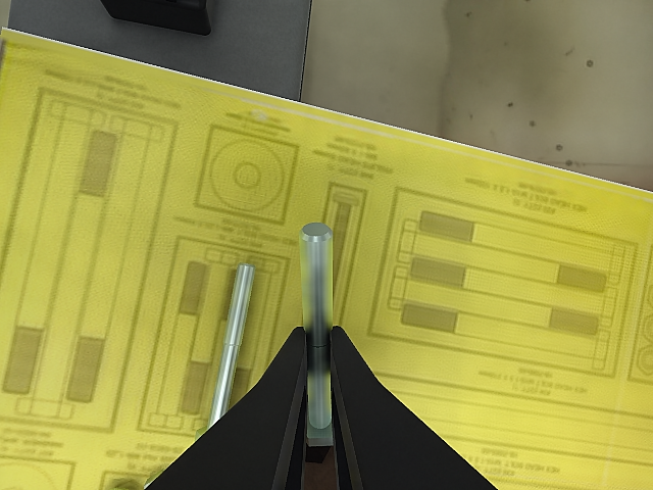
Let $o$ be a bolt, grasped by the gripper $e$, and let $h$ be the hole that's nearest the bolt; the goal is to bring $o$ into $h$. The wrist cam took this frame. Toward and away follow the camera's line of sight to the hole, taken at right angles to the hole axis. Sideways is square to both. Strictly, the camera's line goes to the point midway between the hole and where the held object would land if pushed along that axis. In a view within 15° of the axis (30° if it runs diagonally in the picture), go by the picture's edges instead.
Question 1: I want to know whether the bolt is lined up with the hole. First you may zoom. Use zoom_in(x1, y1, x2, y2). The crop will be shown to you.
zoom_in(240, 270, 460, 490)
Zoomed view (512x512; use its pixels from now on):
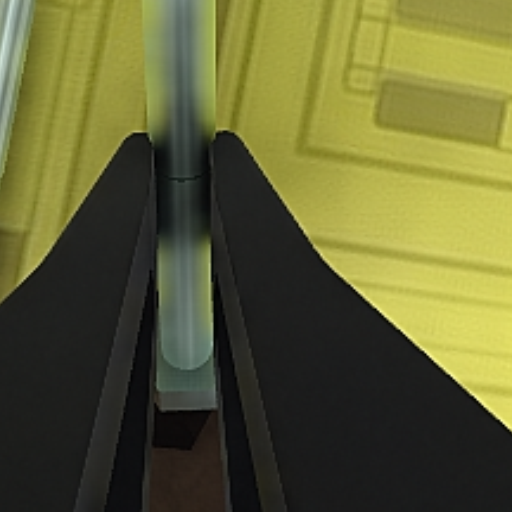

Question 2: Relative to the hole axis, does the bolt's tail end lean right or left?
left

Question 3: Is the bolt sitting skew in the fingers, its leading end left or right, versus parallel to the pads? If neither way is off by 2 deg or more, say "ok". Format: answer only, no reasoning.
ok

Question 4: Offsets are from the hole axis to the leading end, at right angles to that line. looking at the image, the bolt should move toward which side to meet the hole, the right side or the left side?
the left side

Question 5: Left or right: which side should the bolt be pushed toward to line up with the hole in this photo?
left

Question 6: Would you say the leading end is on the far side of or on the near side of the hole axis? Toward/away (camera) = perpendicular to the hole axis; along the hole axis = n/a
far side

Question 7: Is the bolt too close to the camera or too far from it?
Too far
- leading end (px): (187, 368)
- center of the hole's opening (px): (160, 396)
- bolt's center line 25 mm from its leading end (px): (184, 251)
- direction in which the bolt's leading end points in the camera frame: [0.01, 0.83, 0.55]
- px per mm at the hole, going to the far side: 6.6
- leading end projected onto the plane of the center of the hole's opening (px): (180, 385)
